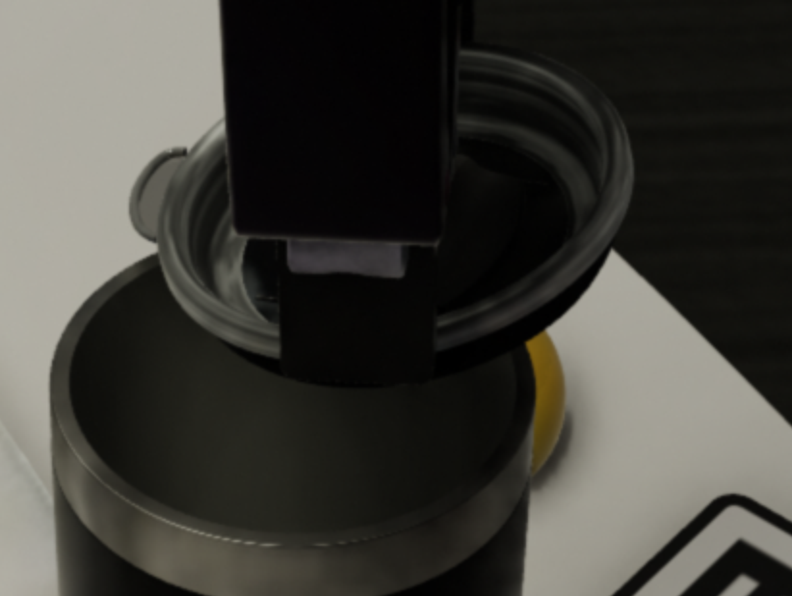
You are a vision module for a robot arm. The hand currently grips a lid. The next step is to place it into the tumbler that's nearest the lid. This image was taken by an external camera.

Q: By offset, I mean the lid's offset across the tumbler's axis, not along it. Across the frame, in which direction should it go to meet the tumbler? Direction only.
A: left
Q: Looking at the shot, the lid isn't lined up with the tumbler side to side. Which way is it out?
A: Right
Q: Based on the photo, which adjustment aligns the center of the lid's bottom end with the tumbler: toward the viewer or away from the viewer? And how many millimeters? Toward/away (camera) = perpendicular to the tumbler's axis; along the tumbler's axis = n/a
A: 22 mm toward
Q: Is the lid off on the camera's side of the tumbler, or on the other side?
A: the other side
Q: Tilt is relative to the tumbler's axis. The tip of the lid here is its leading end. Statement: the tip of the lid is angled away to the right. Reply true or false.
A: true
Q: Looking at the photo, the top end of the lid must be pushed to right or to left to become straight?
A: right
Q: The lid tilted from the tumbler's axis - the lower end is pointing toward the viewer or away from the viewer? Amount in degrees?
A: 1° toward
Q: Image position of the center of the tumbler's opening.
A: [292, 379]
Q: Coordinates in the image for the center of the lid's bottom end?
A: [405, 248]
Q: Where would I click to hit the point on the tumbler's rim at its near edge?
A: [285, 534]
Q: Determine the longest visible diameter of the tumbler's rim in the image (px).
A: 445
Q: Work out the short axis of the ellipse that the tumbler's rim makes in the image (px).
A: 294
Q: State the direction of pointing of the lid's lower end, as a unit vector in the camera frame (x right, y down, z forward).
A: [0.25, 0.75, 0.62]
